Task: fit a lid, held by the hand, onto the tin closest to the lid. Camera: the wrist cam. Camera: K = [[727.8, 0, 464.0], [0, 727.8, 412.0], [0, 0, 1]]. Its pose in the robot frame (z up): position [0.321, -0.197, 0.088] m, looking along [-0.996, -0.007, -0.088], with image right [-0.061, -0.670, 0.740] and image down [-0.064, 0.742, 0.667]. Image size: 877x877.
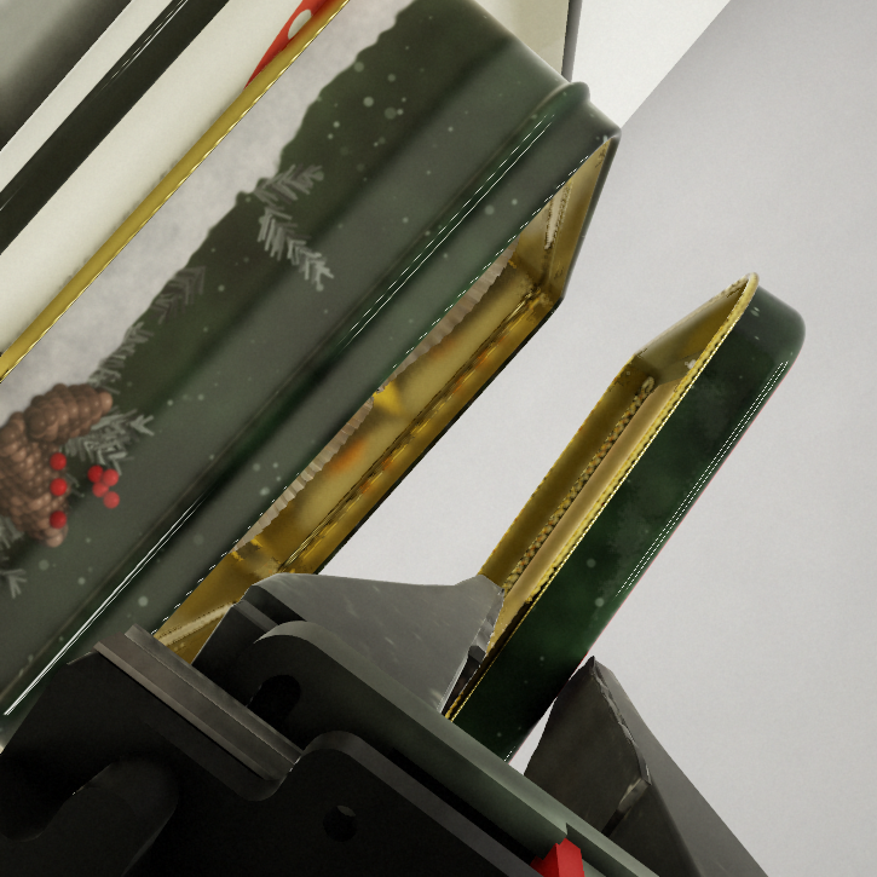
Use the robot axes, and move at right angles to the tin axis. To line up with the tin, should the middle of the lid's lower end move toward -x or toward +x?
+x

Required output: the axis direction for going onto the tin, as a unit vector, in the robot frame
[0.00, 0.00, -1.00]

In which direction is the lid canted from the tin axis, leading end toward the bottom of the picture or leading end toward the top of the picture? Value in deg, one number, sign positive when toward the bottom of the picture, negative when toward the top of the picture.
7

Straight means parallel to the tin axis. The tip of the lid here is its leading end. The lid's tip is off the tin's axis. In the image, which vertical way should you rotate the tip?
Up

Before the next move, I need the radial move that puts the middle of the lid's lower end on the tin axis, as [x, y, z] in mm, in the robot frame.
[11.0, -1.0, 0.0]

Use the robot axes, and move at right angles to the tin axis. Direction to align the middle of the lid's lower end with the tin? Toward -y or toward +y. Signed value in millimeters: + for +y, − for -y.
-1.0

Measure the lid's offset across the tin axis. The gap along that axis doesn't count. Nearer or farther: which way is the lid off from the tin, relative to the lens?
Farther

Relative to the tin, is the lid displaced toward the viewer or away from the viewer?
Away from the viewer

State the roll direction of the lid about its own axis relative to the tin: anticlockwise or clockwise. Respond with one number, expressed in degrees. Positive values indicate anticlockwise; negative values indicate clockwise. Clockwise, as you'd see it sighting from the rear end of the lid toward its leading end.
2

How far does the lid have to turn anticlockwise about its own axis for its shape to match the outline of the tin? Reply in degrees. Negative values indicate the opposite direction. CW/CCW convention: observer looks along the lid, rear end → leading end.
-2
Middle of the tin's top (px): (393, 453)
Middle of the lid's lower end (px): (507, 557)
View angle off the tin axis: 83°
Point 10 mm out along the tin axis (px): (418, 476)
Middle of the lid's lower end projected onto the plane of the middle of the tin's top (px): (396, 456)
